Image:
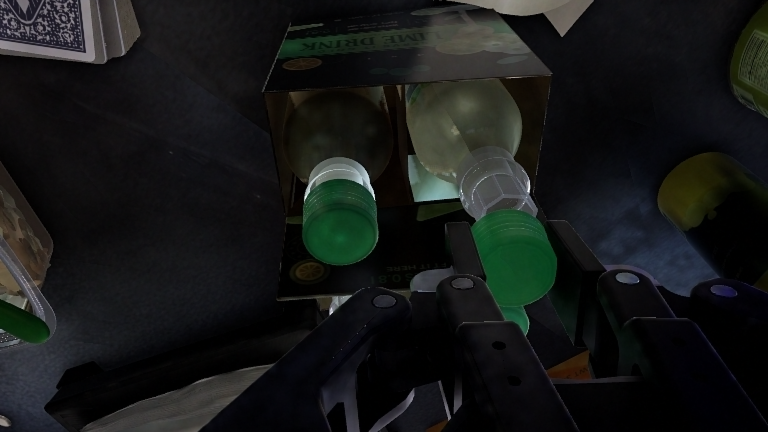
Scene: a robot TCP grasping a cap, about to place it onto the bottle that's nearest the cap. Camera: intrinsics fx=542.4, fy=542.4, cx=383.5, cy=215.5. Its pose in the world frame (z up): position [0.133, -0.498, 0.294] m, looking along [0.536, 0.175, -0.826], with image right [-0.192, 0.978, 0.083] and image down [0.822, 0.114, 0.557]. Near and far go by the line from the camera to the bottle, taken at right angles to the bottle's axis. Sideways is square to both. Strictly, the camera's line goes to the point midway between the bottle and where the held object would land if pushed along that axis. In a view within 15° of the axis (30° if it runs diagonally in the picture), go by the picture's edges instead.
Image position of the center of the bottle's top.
[508, 218]
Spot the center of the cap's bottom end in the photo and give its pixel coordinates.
[504, 242]
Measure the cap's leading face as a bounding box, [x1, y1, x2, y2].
[464, 206, 544, 274]
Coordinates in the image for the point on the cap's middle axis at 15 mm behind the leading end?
[513, 268]
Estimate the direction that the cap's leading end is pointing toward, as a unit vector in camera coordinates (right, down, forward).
[0.02, -0.48, 0.88]
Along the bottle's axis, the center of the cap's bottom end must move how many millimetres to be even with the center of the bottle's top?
12.6 mm
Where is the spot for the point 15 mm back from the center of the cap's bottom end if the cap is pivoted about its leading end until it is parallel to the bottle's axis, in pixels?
[518, 272]
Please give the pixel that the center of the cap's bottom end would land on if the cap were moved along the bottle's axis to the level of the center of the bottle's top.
[494, 219]
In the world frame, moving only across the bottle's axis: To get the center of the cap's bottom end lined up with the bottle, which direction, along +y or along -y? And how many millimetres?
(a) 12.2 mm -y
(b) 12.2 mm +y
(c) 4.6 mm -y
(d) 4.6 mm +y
d
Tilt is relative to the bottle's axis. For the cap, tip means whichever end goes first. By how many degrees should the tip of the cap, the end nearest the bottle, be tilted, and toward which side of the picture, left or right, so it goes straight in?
3° to the left
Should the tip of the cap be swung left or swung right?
It should be swung left.
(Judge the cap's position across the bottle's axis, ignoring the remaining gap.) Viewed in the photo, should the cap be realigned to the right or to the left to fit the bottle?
Right
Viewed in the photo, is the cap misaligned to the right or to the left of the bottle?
Left
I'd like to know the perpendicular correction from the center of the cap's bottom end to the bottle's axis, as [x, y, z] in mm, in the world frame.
[-1.0, 4.6, 0.0]
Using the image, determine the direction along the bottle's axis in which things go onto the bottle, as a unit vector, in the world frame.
[0.00, 0.00, -1.00]
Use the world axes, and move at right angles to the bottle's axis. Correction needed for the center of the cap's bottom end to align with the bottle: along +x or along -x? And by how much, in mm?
-x, 1.0 mm
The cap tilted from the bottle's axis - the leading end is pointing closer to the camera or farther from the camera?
farther
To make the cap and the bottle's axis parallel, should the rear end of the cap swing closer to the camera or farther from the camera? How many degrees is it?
farther, 8°
